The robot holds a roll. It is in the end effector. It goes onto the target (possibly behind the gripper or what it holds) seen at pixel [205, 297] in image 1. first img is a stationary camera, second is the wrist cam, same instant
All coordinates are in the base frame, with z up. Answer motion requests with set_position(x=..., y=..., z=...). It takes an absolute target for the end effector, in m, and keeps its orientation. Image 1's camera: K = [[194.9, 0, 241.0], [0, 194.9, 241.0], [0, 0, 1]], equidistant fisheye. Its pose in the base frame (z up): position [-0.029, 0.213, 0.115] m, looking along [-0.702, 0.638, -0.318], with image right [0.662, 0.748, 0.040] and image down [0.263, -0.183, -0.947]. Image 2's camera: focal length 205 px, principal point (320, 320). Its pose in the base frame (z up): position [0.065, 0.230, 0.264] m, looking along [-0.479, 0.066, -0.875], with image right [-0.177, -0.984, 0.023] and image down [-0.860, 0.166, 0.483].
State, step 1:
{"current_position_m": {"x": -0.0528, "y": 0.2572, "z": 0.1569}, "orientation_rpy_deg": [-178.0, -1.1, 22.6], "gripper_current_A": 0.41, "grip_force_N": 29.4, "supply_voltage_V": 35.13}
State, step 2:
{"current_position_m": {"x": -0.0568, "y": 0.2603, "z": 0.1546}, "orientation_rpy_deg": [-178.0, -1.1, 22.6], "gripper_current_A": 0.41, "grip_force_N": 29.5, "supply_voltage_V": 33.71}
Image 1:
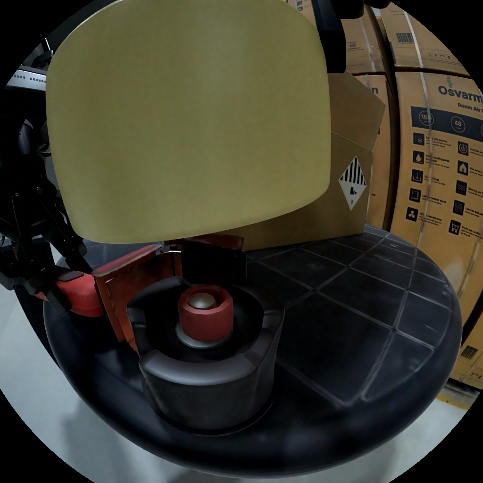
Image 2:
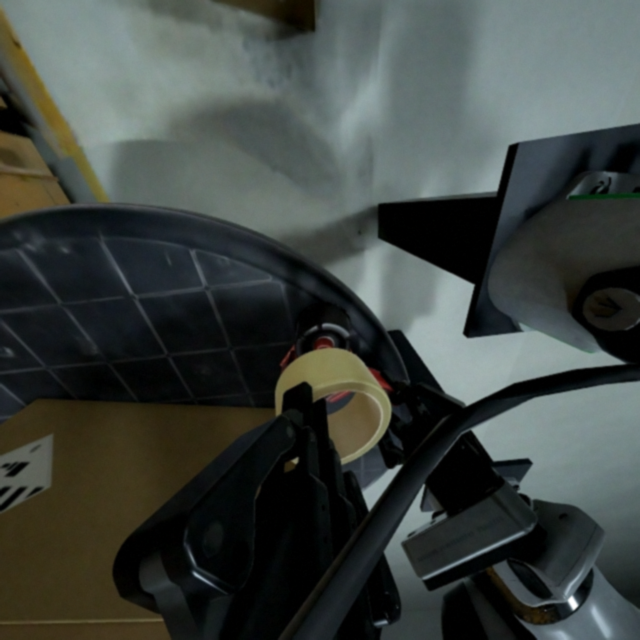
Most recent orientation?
[-178.0, -1.1, 22.6]
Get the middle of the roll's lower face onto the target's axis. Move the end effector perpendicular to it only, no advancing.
set_position(x=-0.0456, y=0.2562, z=0.1546)
